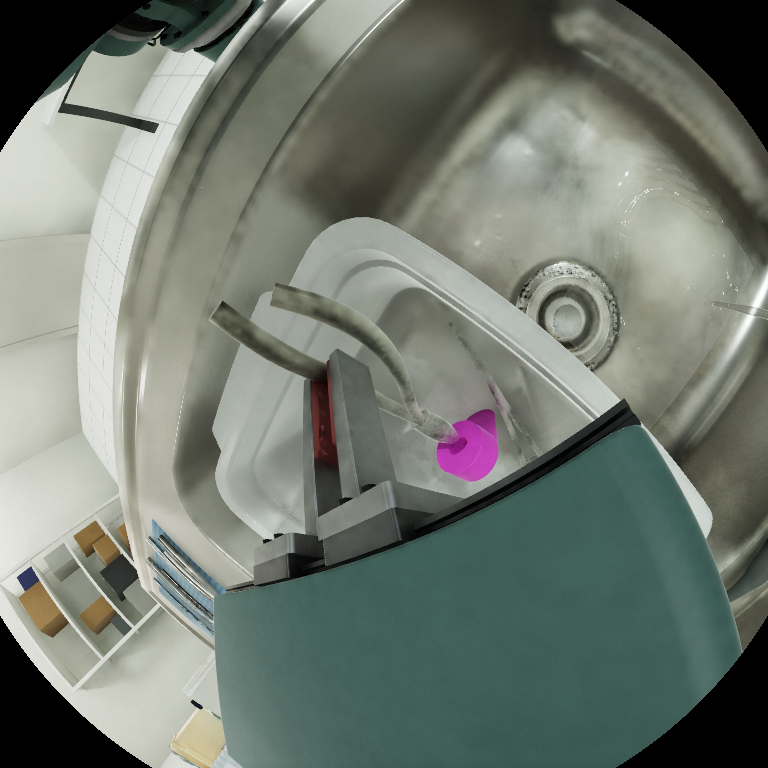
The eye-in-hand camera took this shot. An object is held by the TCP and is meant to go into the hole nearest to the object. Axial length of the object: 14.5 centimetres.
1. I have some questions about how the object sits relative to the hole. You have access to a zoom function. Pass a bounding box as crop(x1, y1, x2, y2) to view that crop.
crop(410, 390, 520, 500)
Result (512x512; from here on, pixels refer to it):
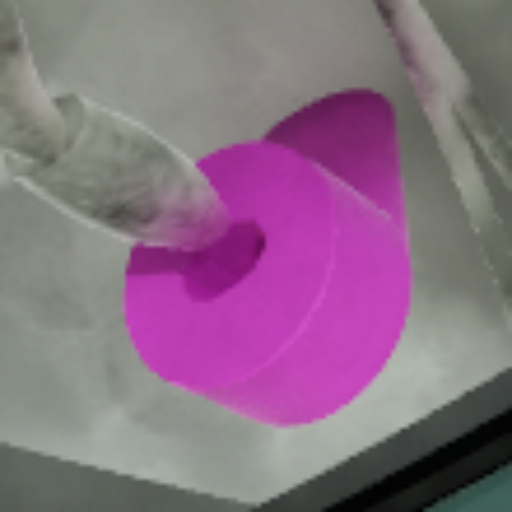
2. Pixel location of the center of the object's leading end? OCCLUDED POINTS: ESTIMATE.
(208, 229)
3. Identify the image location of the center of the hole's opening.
(223, 261)
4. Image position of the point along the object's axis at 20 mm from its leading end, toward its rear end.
(119, 178)
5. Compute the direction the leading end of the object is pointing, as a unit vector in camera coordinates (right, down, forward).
[0.69, 0.42, 0.58]
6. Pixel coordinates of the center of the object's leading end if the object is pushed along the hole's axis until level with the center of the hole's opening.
(252, 254)
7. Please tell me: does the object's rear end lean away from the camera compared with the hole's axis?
No
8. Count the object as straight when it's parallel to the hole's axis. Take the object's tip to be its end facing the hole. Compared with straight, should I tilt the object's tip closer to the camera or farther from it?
Closer to the camera.
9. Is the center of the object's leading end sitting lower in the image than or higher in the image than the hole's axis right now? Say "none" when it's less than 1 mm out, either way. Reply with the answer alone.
Higher
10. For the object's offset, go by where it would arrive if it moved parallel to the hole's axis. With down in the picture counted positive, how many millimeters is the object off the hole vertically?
-2.7 mm
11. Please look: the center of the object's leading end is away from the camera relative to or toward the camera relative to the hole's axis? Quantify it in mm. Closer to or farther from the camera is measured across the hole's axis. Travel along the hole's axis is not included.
Toward, 4.0 mm
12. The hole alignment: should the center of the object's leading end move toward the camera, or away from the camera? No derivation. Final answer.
Away
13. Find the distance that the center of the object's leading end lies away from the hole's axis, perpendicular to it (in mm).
4.8 mm
